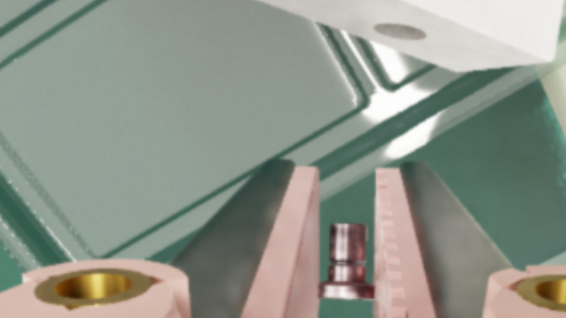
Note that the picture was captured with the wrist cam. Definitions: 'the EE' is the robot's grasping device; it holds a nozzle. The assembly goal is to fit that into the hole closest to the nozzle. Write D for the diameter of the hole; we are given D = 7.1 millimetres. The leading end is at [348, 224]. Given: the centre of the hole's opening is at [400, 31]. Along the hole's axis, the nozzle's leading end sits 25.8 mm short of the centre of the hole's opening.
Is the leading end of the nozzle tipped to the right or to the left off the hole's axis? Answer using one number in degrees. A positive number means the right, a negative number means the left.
-7
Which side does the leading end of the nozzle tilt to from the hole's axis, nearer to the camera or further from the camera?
Further
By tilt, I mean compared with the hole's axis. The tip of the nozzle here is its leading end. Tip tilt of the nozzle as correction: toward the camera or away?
As correction, the tip should be tilted 4° toward the camera.
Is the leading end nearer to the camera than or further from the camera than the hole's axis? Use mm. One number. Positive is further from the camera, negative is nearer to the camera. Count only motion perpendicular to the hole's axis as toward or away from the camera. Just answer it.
3.4
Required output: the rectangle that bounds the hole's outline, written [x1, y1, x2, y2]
[373, 23, 426, 39]
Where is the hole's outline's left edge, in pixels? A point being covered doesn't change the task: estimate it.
[373, 27]
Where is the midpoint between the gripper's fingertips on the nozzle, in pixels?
[346, 241]
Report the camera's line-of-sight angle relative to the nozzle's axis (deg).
84°
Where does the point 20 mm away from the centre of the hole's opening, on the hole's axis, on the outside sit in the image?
[377, 183]
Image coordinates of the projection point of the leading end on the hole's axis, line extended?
[370, 227]
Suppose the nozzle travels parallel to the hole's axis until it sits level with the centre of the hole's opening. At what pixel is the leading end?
[376, 34]
